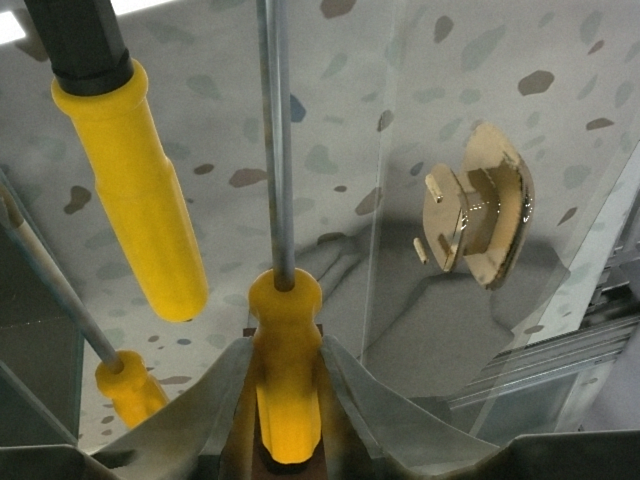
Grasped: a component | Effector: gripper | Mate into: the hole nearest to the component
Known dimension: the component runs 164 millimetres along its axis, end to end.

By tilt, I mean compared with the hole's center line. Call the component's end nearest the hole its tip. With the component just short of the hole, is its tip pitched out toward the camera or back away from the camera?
Out toward the camera
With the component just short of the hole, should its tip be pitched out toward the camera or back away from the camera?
Back away from the camera
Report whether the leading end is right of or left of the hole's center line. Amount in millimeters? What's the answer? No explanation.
right, 1.8 mm
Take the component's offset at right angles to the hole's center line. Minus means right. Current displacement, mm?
-1.8 mm
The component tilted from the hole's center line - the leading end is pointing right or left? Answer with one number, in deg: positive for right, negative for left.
-1
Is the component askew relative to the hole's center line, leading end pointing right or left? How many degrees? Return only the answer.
left, 1°
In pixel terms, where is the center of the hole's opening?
[286, 445]
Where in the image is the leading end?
[291, 439]
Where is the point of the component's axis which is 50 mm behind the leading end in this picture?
[286, 335]
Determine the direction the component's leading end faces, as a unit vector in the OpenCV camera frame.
[-0.01, 0.77, 0.64]
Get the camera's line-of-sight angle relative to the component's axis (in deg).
30°
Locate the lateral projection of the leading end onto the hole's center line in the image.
[285, 440]
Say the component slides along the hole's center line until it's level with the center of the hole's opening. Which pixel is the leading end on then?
[291, 444]
